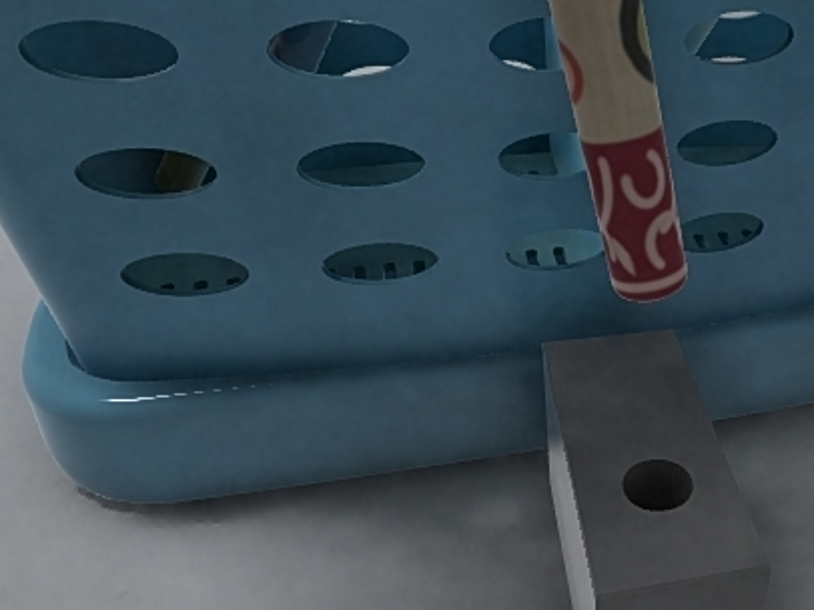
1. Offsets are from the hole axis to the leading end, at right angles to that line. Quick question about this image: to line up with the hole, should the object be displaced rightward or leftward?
It should be displaced rightward.

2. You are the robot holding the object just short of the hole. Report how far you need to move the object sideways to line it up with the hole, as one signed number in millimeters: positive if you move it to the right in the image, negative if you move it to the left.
+2 mm

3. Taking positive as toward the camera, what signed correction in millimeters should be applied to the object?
-3 mm

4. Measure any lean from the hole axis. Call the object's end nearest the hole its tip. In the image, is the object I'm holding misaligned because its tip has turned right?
Yes

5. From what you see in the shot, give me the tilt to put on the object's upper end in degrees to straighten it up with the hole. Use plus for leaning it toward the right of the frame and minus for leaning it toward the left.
12°

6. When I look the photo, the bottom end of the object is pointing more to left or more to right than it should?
right

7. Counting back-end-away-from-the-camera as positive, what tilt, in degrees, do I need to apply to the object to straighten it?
-6 degrees

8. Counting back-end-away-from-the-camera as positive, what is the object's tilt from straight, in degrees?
6 degrees

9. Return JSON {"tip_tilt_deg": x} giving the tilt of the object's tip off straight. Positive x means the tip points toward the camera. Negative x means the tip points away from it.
{"tip_tilt_deg": 6}
